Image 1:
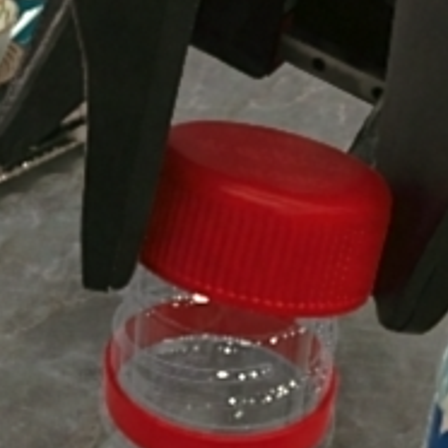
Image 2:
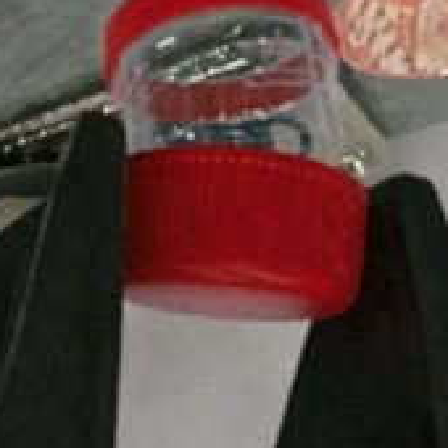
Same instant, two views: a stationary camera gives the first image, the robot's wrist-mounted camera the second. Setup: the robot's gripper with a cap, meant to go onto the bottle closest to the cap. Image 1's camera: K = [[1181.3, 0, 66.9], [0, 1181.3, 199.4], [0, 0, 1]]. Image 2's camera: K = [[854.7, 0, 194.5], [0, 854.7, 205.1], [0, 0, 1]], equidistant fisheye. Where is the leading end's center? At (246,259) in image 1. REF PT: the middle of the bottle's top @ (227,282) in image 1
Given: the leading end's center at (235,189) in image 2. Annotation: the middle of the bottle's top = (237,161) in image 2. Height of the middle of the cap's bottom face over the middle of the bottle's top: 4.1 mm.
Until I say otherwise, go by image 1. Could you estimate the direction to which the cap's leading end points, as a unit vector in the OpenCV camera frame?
[-0.17, 0.92, 0.35]
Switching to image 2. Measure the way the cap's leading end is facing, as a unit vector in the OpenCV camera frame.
[0.09, -0.96, 0.26]
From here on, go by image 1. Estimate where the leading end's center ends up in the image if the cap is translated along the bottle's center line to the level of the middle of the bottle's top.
(242,289)
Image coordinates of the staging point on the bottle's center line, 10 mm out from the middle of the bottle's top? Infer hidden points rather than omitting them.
(235,208)
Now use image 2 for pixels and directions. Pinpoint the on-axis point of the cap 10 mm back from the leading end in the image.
(227,279)
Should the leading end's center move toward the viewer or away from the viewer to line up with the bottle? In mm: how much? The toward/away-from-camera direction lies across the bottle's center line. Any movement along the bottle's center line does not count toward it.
away, 2 mm
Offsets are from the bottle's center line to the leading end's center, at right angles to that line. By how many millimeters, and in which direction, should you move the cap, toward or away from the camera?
2 mm away from the camera
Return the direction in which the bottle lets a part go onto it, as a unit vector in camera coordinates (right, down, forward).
[-0.12, -0.93, 0.35]
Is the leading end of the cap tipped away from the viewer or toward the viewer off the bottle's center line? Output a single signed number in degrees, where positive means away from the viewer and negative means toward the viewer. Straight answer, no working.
-4.2
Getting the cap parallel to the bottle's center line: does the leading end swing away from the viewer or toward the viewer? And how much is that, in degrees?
away, 4.2°
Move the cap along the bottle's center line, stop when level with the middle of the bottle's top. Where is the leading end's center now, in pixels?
(230,155)
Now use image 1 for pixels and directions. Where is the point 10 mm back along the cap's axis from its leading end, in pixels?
(266,178)
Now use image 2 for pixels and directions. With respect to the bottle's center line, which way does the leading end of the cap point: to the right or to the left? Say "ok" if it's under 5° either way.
right
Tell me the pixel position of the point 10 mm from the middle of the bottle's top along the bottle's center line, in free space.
(250,244)
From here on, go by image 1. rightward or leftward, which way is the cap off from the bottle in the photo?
rightward
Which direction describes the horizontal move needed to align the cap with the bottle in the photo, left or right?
Left
